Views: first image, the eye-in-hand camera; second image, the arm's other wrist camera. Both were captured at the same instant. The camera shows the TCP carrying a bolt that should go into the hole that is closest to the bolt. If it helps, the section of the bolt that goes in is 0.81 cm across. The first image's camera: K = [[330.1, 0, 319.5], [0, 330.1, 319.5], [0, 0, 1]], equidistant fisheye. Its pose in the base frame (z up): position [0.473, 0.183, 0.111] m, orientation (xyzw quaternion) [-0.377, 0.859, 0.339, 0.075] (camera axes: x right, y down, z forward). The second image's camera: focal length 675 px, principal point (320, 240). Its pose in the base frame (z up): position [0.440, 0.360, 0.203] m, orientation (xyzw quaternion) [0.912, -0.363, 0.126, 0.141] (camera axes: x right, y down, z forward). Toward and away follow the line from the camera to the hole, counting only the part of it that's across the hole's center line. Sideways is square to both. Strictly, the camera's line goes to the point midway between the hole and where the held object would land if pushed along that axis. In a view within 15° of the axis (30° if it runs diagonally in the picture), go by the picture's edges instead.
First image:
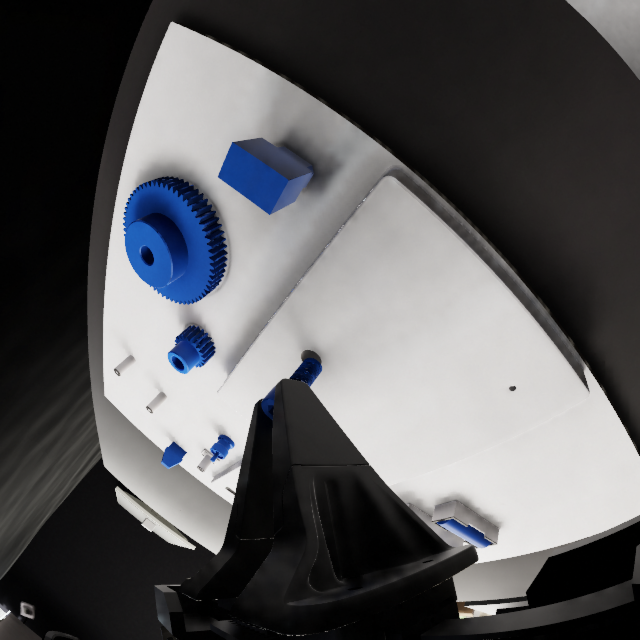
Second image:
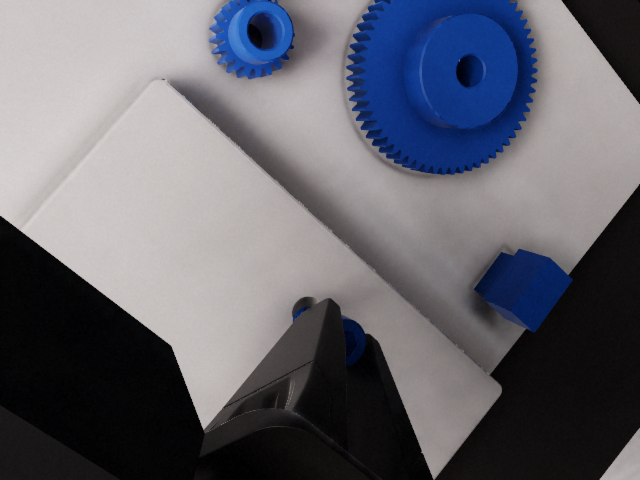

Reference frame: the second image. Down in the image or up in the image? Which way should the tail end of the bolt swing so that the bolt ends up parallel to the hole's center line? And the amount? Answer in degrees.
Down, 3 degrees

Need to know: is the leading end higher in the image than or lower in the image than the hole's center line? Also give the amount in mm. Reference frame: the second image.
Lower, 2 mm

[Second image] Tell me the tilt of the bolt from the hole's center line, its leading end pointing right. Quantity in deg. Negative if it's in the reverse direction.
-2
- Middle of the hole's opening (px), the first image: (310, 359)
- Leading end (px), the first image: (313, 365)
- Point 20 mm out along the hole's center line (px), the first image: (288, 392)
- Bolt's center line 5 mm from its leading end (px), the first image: (307, 372)
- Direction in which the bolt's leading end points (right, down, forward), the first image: [0.44, -0.49, 0.75]
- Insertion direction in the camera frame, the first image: [0.38, -0.53, 0.76]
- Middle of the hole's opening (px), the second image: (307, 311)
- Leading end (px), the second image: (305, 319)
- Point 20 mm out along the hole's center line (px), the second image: (330, 331)
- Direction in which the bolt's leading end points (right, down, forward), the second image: [-0.37, -0.11, 0.92]
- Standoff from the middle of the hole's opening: 2 mm
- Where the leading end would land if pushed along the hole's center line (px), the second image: (303, 317)
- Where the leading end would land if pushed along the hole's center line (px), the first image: (315, 362)

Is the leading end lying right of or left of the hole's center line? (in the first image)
Right

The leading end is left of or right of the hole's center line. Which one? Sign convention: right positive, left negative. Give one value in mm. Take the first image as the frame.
2
